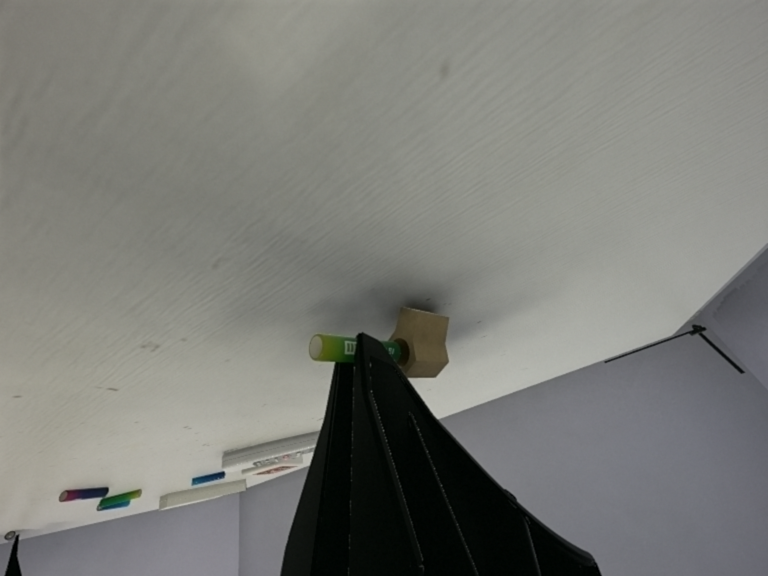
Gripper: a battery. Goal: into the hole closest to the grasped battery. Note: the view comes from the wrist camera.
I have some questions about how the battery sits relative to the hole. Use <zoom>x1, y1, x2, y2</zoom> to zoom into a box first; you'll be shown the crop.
<zoom>320, 290, 450, 420</zoom>
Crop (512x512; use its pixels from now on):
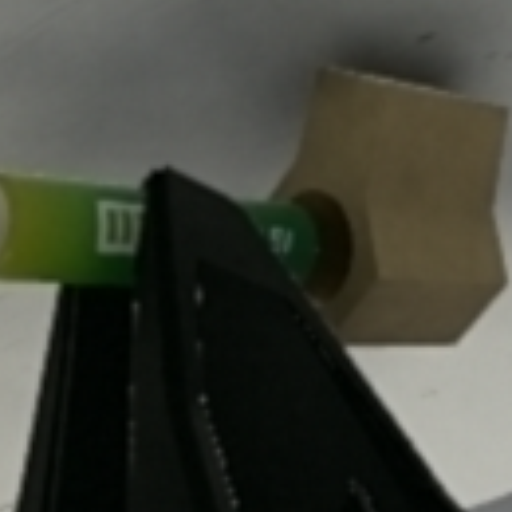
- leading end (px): [293, 246]
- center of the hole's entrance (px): [311, 247]
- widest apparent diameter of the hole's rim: 119 px
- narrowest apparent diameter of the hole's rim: 81 px
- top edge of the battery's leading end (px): [295, 204]
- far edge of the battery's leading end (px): [263, 244]
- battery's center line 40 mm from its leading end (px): [21, 227]
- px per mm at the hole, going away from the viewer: 5.7
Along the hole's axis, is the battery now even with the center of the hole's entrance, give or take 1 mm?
no
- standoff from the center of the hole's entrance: 3 mm
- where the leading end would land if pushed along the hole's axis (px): [313, 247]
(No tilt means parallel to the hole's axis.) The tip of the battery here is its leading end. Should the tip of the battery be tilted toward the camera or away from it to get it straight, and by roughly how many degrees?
Toward the camera, 5°
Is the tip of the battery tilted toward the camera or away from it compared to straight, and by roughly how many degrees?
Away from the camera, 5°
